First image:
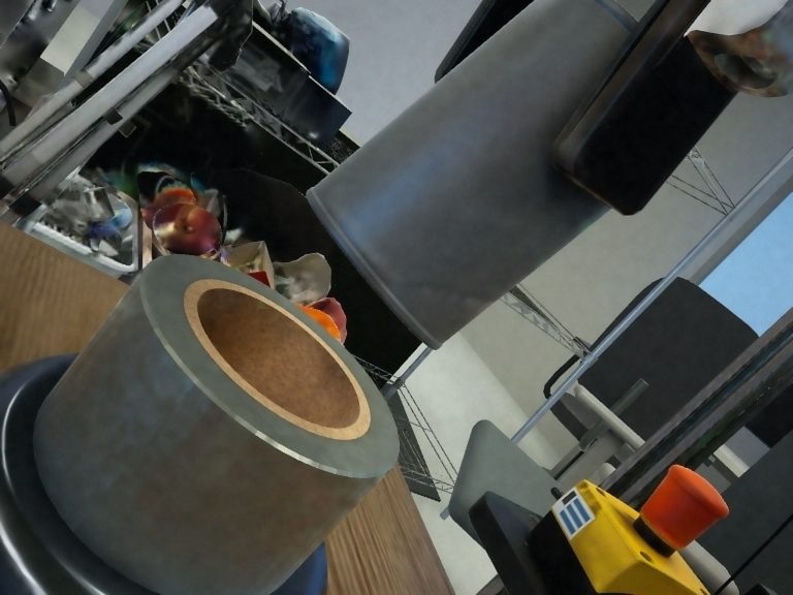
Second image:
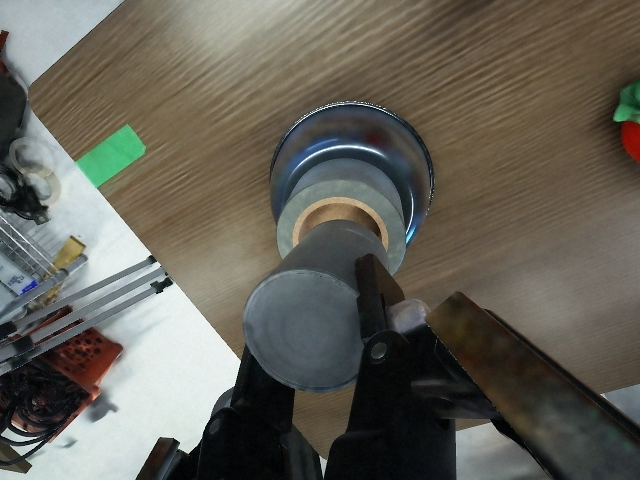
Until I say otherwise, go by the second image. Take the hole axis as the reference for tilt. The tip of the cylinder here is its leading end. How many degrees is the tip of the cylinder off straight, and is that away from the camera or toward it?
9°, away from the camera
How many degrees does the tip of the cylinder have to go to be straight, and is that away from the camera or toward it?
9°, toward the camera
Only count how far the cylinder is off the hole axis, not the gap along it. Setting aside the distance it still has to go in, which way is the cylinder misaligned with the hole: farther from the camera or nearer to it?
Nearer
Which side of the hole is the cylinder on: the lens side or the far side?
the lens side
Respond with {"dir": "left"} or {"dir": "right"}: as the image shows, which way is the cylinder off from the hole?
{"dir": "right"}
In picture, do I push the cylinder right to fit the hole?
No
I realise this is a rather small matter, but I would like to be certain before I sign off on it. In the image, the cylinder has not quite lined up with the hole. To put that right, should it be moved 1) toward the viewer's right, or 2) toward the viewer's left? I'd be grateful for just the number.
2
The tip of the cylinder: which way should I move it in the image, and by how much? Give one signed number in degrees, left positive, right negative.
7°
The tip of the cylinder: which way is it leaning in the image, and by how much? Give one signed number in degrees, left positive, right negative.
-7°
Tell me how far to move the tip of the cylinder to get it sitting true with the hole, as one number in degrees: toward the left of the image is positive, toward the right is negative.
7°
